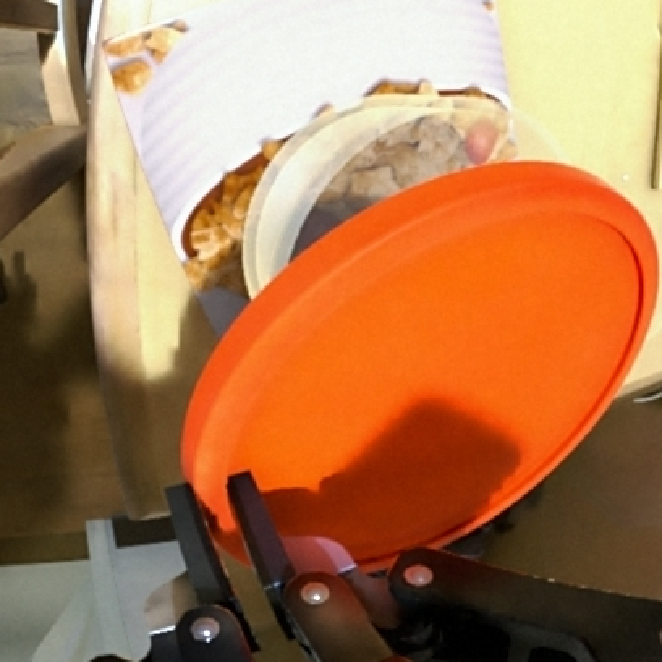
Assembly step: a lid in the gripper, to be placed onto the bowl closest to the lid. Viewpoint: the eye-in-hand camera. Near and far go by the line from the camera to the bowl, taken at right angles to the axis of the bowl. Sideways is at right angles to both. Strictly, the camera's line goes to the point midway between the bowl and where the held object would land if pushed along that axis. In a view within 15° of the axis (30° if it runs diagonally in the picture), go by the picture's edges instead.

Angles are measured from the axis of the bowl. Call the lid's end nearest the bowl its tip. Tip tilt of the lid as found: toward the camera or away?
As found, the tip is tilted 9° toward the camera.

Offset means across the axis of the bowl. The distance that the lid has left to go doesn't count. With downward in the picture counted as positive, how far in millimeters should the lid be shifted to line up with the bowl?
-33 mm

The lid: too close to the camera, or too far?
Too close

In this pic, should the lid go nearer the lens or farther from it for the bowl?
Farther

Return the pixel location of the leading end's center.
(450, 406)

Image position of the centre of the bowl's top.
(454, 288)

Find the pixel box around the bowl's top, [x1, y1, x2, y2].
[270, 97, 587, 445]

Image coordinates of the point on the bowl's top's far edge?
(539, 364)

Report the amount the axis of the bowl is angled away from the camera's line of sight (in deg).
42°

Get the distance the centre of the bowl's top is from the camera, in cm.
22.2 cm

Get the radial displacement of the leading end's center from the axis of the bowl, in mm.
38 mm
